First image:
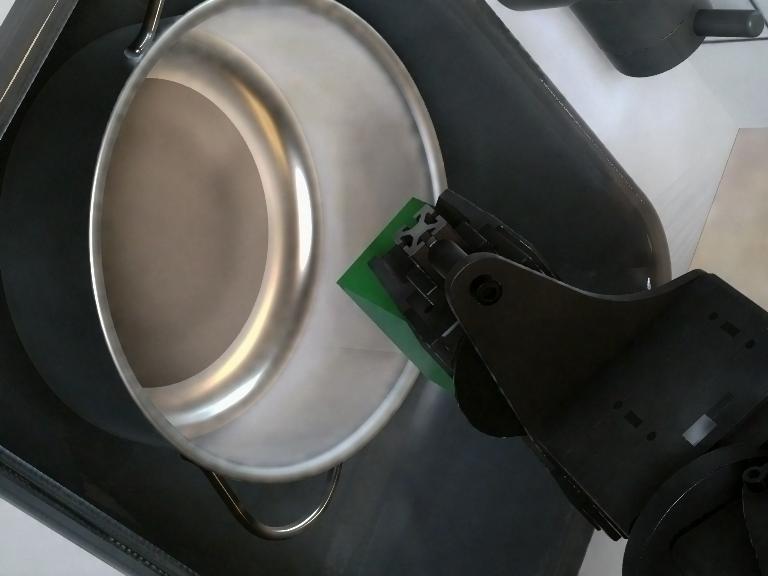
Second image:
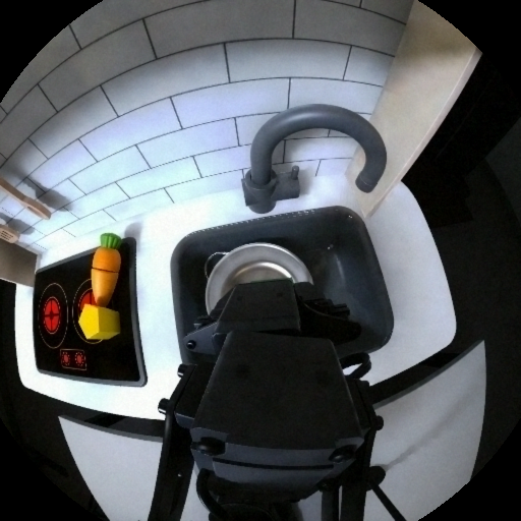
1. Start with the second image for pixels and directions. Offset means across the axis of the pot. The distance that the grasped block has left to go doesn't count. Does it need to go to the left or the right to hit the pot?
left
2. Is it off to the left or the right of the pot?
right
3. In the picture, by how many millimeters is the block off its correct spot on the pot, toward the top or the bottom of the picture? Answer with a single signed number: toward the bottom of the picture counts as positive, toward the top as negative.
+3.9 mm
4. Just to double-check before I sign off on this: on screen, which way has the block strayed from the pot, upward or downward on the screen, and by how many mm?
Downward, 3.9 mm
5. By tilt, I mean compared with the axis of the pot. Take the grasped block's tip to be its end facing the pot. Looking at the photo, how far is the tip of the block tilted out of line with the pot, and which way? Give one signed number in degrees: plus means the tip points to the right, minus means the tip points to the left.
3°
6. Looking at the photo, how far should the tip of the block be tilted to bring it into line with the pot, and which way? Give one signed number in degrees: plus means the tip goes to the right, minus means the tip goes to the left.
-3°
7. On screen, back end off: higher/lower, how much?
Lower, 21°
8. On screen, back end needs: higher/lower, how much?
Higher, 21°
